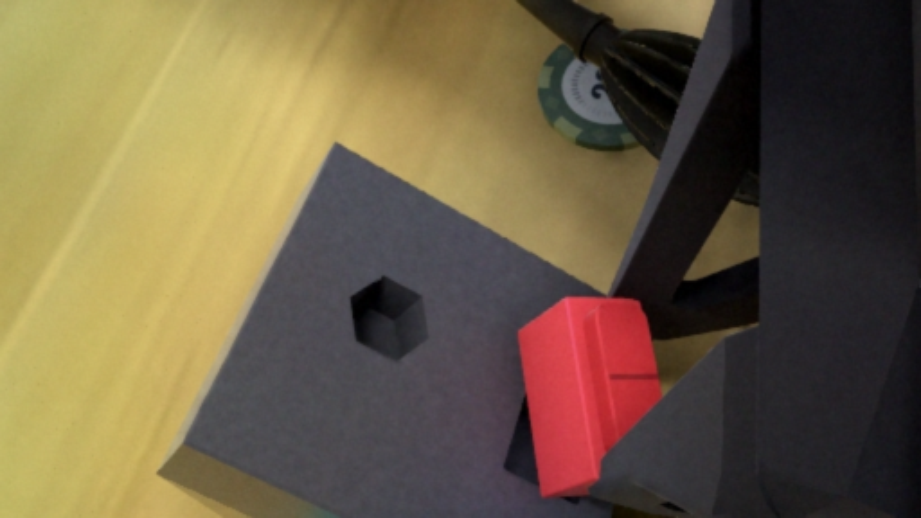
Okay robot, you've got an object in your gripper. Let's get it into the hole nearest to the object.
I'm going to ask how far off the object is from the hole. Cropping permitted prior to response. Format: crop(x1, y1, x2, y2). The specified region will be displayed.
crop(410, 208, 720, 518)
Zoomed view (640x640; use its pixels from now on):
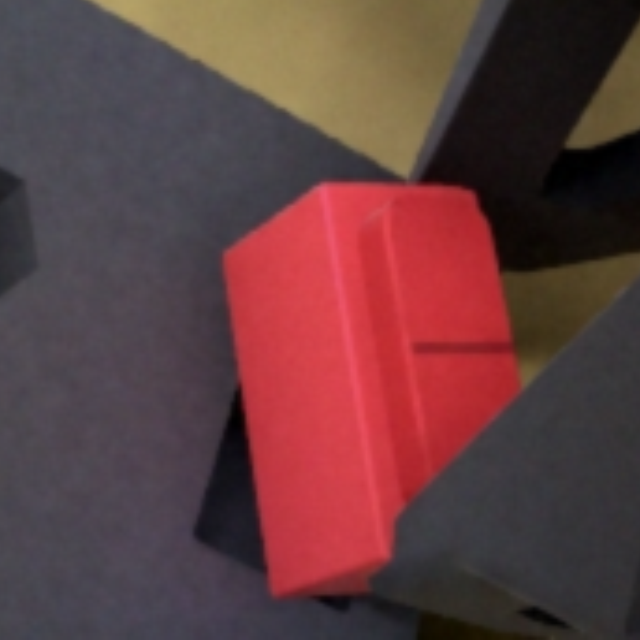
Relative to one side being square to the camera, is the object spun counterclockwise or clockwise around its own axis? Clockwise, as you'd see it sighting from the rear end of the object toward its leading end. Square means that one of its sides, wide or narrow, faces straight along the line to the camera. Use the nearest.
clockwise
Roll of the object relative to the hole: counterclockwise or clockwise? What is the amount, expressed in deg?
counterclockwise, 27°
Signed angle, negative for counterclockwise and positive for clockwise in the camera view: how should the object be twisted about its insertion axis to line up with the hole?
27°
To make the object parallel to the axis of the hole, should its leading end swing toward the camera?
yes
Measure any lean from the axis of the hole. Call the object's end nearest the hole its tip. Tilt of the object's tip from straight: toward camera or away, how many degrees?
Away, 3°
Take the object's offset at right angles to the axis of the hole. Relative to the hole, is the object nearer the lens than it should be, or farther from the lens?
Nearer
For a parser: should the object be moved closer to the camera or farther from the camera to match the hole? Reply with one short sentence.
It should be moved farther from the camera.
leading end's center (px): [321, 417]
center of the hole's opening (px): [316, 414]
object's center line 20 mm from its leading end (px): [437, 360]
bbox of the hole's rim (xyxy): [191, 226, 427, 615]
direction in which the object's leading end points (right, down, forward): [-0.38, 0.37, 0.85]
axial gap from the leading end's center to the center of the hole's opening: 2 mm
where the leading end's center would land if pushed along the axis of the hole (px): [309, 422]
